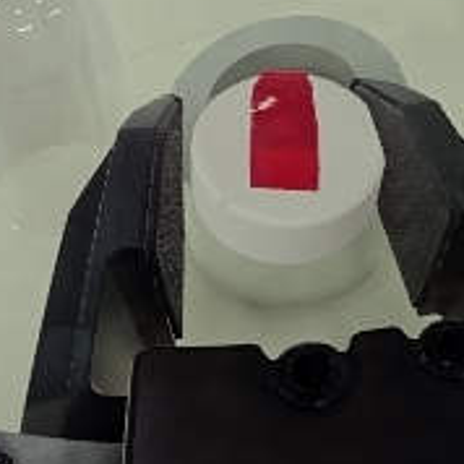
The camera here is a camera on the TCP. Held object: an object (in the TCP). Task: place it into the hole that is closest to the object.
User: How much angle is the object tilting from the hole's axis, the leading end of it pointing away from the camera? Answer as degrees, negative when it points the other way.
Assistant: -2
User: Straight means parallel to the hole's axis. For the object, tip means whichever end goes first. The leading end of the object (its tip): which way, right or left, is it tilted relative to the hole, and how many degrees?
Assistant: Left, 12°
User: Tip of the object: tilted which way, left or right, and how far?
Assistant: 12° to the left
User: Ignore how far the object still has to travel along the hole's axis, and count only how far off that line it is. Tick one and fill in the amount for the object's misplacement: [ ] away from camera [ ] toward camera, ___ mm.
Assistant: Toward camera, 27.7 mm
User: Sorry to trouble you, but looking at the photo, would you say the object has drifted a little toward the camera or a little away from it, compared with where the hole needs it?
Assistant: toward
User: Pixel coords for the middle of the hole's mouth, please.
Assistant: (282, 98)
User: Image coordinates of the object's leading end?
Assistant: (285, 179)
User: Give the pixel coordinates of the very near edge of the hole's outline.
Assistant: (300, 163)
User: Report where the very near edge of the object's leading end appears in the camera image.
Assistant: (307, 263)
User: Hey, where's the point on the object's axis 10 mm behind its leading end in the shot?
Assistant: (288, 151)
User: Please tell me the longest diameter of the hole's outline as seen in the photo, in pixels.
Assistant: 157
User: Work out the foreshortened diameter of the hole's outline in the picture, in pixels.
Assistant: 121
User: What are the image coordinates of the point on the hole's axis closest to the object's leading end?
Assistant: (278, 82)
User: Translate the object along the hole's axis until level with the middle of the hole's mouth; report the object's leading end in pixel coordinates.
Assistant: (290, 193)
